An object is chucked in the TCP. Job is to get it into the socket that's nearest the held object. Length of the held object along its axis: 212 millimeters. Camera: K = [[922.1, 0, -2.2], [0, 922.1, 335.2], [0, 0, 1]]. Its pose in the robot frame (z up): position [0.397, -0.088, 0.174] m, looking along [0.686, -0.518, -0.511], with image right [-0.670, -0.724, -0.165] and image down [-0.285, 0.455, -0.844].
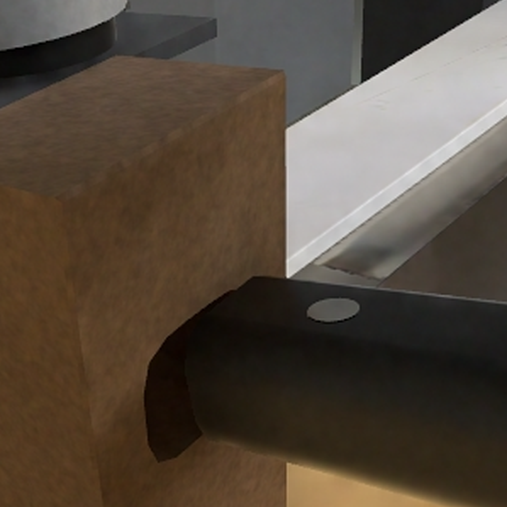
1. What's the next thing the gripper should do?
Tilt the object's rear end 7° down in the image and 6° away from the camera, pivoting on its leading end. Move the object 4 mm down in the image and 4 mm toward the camera. Then slide it straight in.

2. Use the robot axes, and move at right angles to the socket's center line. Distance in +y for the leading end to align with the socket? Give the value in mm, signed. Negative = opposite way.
6

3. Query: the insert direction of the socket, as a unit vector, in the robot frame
[1.00, 0.02, 0.00]

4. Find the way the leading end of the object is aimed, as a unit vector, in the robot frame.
[0.99, 0.02, -0.15]

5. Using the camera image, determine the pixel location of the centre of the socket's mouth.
(203, 373)

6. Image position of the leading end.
(234, 354)

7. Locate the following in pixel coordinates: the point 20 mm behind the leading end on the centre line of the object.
(356, 377)

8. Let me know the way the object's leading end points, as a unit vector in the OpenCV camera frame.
[-0.65, -0.14, 0.75]

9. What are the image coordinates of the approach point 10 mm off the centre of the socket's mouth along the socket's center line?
(260, 394)

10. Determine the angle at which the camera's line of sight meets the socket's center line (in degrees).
60

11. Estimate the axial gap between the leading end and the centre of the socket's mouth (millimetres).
2

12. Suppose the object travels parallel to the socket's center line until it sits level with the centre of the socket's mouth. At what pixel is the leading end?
(226, 352)
